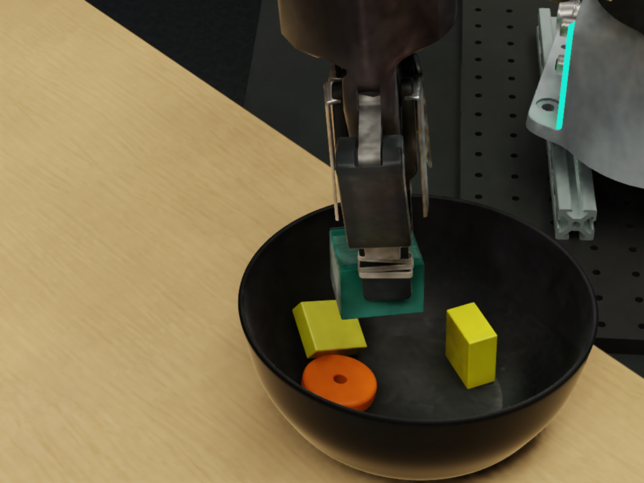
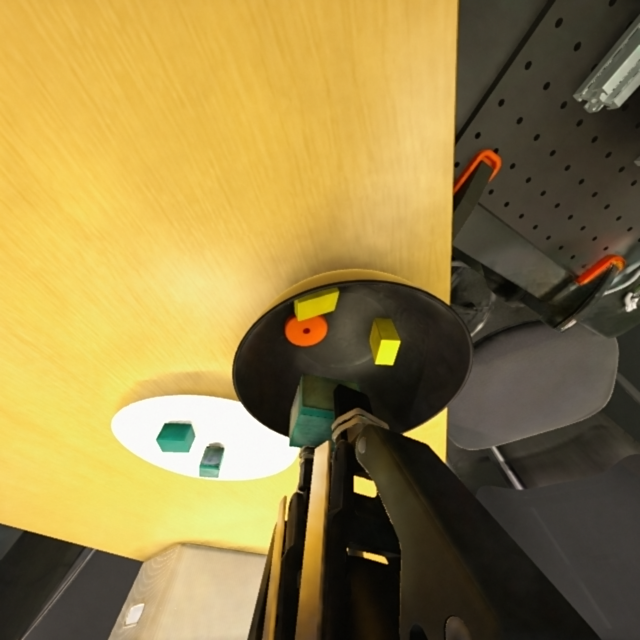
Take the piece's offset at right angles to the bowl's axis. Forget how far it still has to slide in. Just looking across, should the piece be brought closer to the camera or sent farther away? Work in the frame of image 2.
farther away
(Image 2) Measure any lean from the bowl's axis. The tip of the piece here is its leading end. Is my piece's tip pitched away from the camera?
Yes.
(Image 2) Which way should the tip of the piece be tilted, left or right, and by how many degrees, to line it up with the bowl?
Right, 2 degrees
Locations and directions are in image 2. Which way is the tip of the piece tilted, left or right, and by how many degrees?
Left, 2 degrees
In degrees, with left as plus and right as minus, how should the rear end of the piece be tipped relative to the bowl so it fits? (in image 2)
+2°
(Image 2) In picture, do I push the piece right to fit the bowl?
Yes
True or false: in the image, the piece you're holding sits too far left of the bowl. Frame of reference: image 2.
True
